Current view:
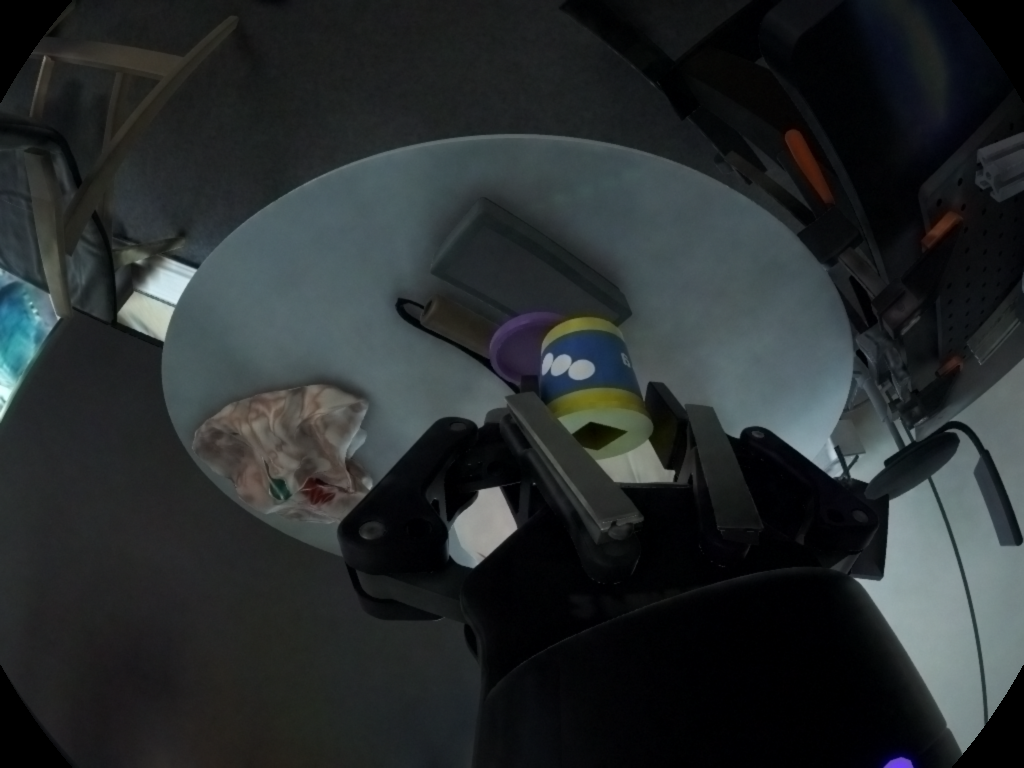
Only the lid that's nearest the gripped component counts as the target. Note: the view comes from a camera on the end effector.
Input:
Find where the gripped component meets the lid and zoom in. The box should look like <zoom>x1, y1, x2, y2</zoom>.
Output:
<zoom>470, 220, 750, 500</zoom>
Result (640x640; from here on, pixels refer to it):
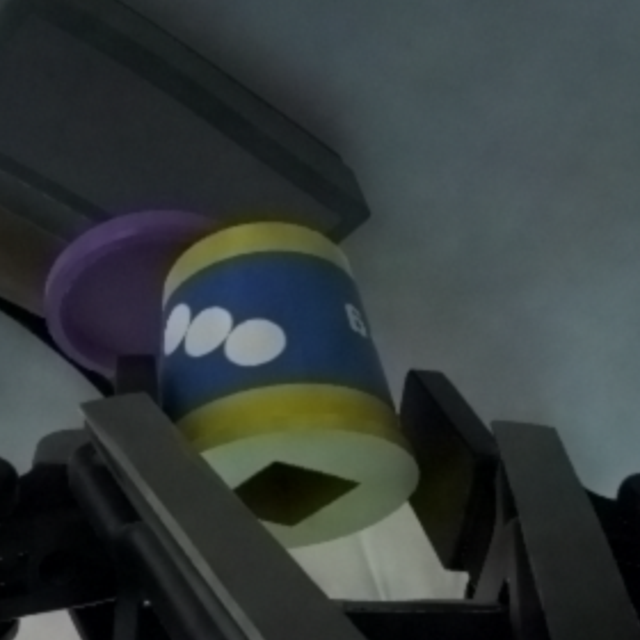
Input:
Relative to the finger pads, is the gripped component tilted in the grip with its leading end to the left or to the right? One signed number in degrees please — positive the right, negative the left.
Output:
-2
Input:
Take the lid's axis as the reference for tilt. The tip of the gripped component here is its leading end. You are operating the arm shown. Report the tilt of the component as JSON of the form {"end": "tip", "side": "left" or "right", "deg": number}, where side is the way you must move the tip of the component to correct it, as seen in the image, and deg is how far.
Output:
{"end": "tip", "side": "left", "deg": 3}
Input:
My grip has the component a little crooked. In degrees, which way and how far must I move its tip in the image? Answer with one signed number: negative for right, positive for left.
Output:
3°
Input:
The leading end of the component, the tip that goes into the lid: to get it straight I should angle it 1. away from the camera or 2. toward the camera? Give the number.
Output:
1
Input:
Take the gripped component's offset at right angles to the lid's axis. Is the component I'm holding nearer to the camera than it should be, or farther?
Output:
It's nearer than it should be.
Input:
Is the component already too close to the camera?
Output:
Yes
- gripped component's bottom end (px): x=257, y=283
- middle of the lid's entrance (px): x=156, y=311
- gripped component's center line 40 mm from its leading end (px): x=279, y=459
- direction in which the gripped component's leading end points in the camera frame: [0.00, -0.83, 0.56]
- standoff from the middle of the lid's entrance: 15.6 mm
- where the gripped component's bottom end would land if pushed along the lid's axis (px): x=245, y=232
